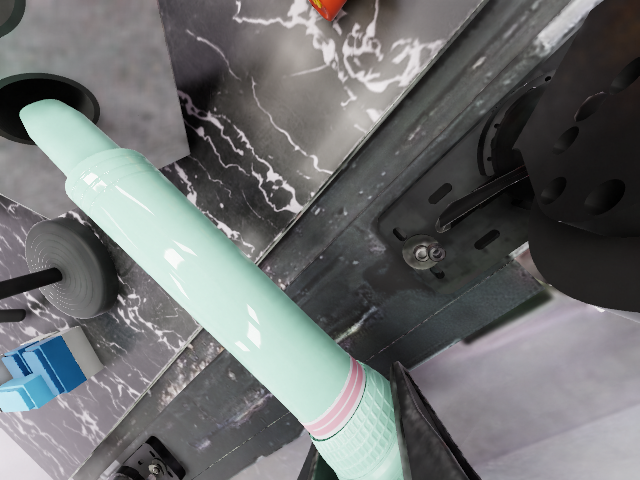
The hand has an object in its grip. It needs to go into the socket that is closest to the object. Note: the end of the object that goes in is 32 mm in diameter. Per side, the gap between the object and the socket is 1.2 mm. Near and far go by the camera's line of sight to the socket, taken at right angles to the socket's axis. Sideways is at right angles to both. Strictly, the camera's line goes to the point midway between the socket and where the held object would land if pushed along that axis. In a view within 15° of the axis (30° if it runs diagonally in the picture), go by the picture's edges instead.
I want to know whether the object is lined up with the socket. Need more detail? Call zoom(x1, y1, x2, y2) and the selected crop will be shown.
zoom(0, 0, 350, 350)
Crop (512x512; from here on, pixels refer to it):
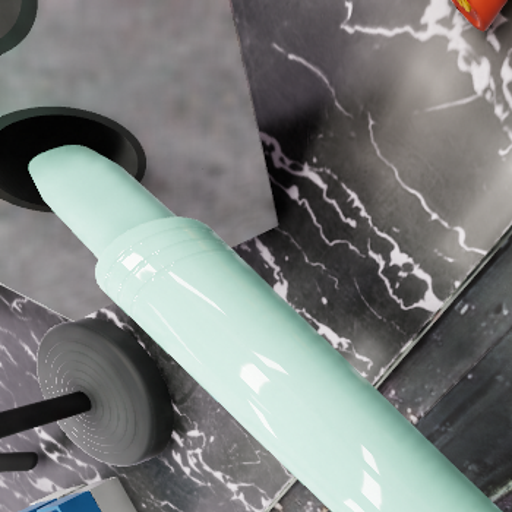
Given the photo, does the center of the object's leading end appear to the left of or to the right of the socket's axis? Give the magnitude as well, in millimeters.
Left, 1.0 mm
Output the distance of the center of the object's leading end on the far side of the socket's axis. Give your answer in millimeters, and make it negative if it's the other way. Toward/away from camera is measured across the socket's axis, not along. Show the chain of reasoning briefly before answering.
Leading end at [66, 166], socket at [70, 165]
Gap along the axis ≈ 6.2 mm
Pushed straight in, it lands at [51, 149]
Its miss has a component of 22.8 px nearer to the camera
Scale that way ≈ 3.37 px/mm
Offset = 22.8 / 3.37 = 6.8 mm
Answer: -6.8
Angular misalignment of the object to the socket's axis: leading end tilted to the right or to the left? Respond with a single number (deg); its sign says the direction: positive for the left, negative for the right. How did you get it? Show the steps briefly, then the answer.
Leading end at [66, 166]
50 mm back along its center line: [197, 293]
If it were straight, that would be at [183, 302]
The difference has a component of 16.6 px to the right
At about 3.93 px/mm, that's 16.6 / 3.93 = 4.2 mm
Its rear end leans asin(4.2 / 50) = 5° that way, so its leading end points to the left
Answer: +5
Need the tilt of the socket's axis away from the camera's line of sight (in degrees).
47°
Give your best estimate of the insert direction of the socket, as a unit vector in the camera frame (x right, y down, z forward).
[-0.64, -0.77, -0.04]
